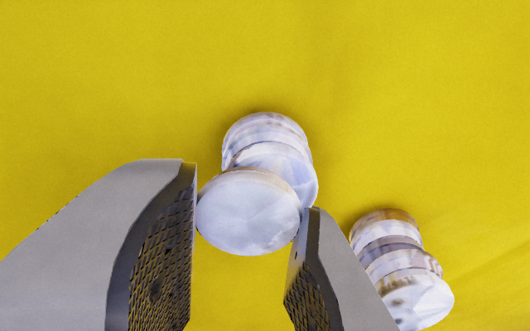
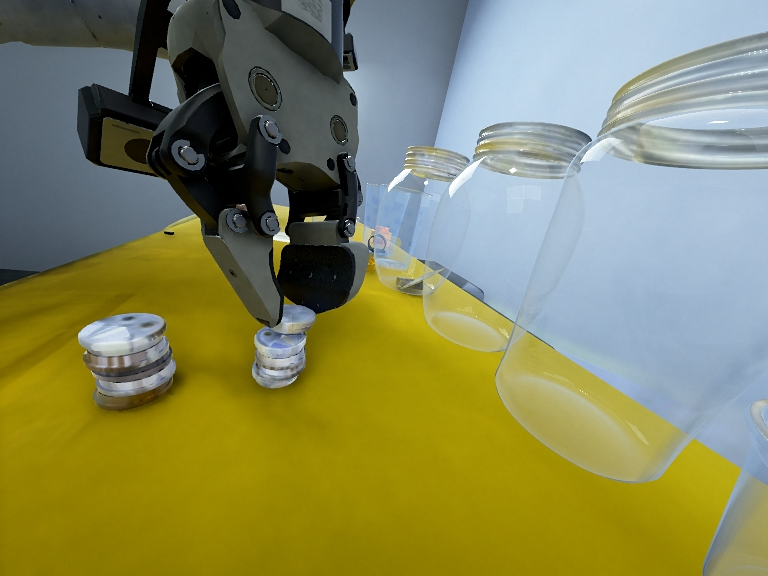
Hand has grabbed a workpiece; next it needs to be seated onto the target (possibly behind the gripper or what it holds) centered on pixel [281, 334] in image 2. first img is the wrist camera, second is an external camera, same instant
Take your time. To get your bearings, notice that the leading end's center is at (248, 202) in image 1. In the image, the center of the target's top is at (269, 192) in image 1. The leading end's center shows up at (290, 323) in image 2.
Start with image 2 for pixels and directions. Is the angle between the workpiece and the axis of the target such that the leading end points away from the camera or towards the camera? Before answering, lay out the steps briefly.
If it were straight, the workpiece would be seen about 60° from end-on
It's seen about 64° from end-on
Its back end leans 64 - 60 = 4° away from the camera, so its leading end points towards the camera
Answer: Towards
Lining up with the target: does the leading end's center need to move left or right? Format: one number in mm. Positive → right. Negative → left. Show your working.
Leading end at (290, 323), target at (281, 334)
Gap along the axis ≈ 4.9 mm
Pushed straight on, it lands at (290, 331)
Its miss has a component of 8.2 px right
Scale that way ≈ 1.96 px/mm
Offset = 8.2 / 1.96 = 4.2 mm
Answer: -4.2
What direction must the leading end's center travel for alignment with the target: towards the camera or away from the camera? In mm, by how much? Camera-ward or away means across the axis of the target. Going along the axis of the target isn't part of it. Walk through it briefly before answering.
Image 2: leading end at (290, 323), target at (281, 334)
Image 1: leading end at (248, 202), target at (269, 192)
Let g be the gap along the axis, d the offset away from image 2's camera, and s the offset to the right in image 2
s ≈ 4.2 mm
In image 2 it looks 5.9 mm out along the axis: 0.85 g + 0.53 d - 0.01 s = 5.9
In image 1 it looks -5.2 mm across the axis (right is positive): -0.77 d - 0.64 s = -5.2
Solving: g = 5.0 mm, d = 3.3 mm
Answer: 3.3 mm towards
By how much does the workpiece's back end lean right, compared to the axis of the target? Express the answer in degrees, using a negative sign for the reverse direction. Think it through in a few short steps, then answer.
Leading end at (290, 323)
10 mm back along its center line: (292, 307)
If it were straight, that would be at (292, 307)
The difference has a component of 0.0 px right
At about 1.98 px/mm, that's 0.0 / 1.98 = 0.0 mm
Its back end leans asin(0.0 / 10) = 0° that way
Answer: 0
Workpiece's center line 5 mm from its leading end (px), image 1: (247, 217)
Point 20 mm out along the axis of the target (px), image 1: (272, 250)
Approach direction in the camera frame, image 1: [-0.02, -0.57, 0.82]
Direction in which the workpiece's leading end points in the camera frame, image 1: [0.02, -0.60, 0.80]
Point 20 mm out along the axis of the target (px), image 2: (284, 301)
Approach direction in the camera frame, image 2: [-0.20, 0.92, 0.33]
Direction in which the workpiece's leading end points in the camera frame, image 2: [-0.18, 0.94, 0.28]
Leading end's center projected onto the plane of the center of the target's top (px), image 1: (248, 190)
